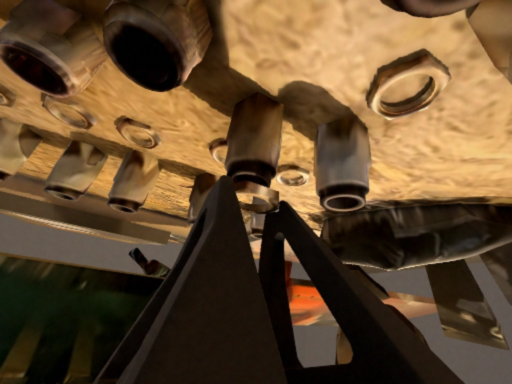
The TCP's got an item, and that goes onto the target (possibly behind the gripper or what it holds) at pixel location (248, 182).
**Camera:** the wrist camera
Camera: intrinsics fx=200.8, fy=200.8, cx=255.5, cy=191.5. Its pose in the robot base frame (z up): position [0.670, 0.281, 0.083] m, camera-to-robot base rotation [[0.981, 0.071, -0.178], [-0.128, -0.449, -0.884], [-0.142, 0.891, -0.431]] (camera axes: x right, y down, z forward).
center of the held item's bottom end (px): (251, 196)
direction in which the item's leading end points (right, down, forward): [0.15, -0.89, 0.42]
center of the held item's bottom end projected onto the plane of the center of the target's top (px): (253, 183)
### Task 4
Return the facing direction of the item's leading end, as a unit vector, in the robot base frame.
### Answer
[0.01, 0.01, -1.00]
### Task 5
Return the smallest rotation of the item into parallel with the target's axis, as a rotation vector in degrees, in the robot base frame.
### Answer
[-1, 1, 0]
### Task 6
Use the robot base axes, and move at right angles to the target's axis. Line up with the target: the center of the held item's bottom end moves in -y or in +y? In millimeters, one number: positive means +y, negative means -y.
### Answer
0.4
